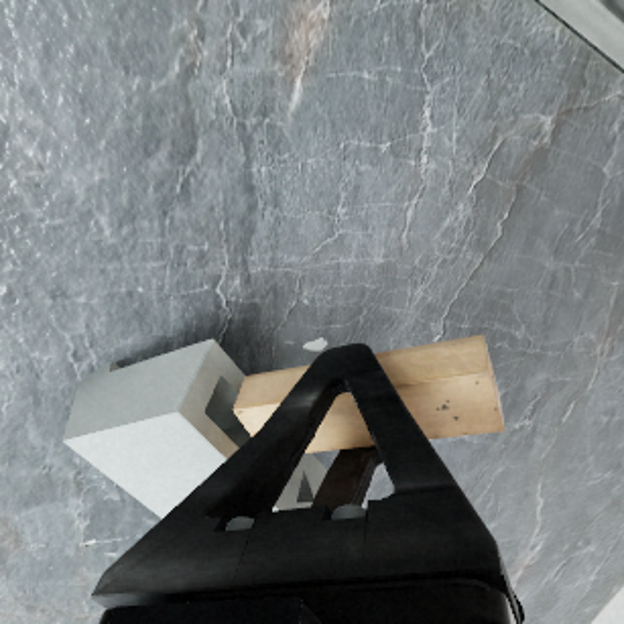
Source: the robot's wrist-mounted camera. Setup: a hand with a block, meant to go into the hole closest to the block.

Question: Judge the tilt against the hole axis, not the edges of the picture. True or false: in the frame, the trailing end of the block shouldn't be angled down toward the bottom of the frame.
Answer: True
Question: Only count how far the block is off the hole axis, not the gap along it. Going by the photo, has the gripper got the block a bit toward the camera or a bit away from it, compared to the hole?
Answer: A bit away from the camera, 5.9 mm.
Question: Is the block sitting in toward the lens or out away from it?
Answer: out
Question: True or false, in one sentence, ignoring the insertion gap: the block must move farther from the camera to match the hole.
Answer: False, it must not move farther from the camera.
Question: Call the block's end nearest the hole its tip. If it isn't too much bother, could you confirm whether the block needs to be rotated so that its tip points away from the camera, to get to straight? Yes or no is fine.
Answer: Yes
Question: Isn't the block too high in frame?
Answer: No
